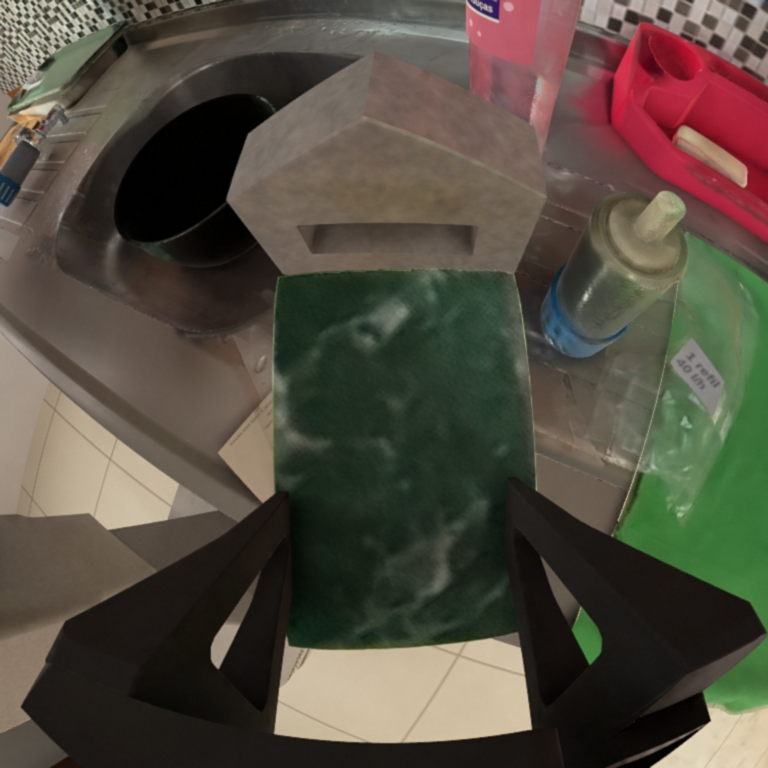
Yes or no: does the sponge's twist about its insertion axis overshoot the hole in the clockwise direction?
Yes
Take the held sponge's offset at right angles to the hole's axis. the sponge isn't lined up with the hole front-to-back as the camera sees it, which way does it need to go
back, away from the camera
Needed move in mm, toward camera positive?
-31 mm
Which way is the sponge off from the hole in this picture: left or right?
right
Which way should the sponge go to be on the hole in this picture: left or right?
left
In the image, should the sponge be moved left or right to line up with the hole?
Left
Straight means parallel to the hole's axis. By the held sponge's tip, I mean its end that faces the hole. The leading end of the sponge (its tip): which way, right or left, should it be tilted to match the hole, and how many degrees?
Right, 6°
